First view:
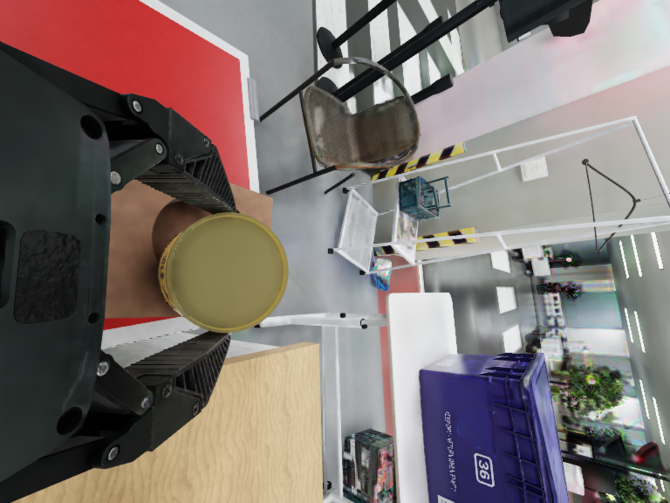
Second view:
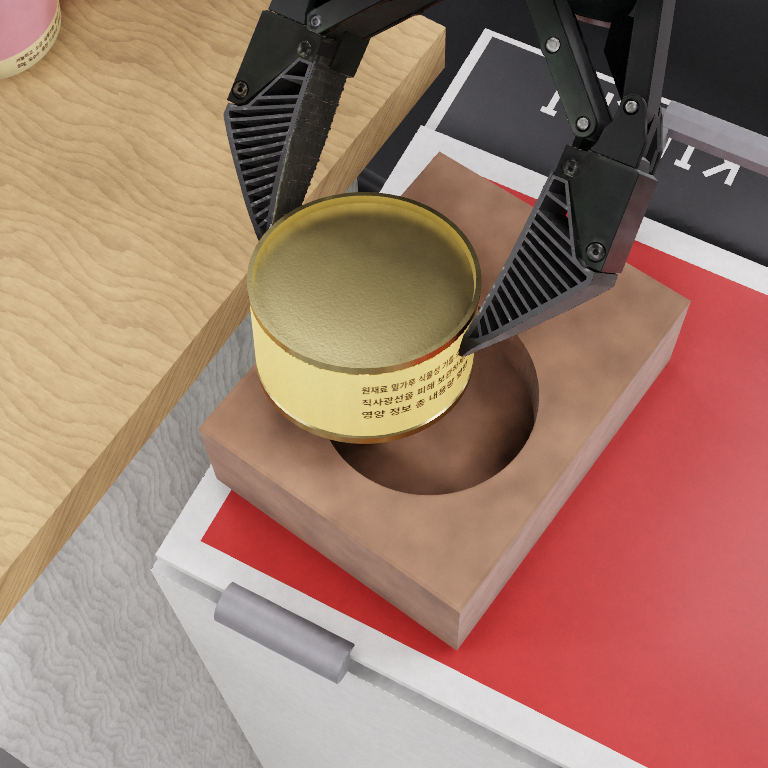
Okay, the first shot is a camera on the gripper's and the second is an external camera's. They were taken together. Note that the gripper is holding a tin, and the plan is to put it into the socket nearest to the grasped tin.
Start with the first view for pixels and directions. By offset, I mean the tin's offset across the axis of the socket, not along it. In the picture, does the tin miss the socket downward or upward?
It misses downward in the picture.
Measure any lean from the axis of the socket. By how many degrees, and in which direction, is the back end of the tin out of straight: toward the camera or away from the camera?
12°, toward the camera
